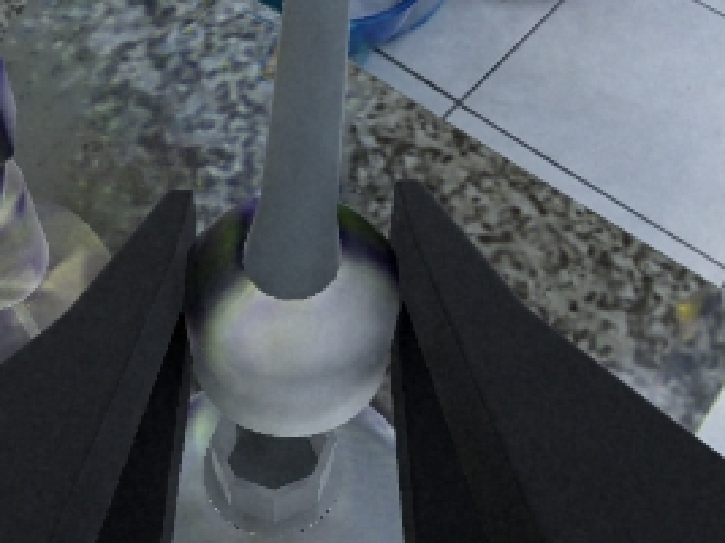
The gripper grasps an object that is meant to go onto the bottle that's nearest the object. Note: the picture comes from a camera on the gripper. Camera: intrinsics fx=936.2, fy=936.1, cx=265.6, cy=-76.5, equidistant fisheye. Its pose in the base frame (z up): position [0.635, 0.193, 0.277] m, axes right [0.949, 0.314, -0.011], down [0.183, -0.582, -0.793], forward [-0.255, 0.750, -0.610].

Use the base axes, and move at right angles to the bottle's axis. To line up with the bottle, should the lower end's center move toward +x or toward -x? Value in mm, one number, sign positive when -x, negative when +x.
2.4
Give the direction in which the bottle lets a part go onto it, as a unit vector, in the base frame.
[0.00, 0.00, -1.00]
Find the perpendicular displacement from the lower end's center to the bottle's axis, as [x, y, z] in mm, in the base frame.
[-2.4, -0.6, 0.0]
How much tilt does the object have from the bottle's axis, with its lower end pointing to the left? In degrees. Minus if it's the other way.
0
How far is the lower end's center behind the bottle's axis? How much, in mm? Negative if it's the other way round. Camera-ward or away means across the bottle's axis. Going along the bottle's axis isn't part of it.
-0.2
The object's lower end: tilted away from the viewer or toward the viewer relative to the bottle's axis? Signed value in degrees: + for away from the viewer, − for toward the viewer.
1
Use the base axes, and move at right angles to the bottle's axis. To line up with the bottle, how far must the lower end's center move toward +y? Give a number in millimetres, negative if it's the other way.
-0.6
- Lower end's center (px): (290, 348)
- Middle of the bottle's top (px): (272, 440)
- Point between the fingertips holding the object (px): (292, 224)
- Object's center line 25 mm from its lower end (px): (292, 249)
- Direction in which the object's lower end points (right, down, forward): [0.01, 0.78, 0.62]
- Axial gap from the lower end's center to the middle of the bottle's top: 34.7 mm
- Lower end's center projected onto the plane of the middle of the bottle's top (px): (288, 441)
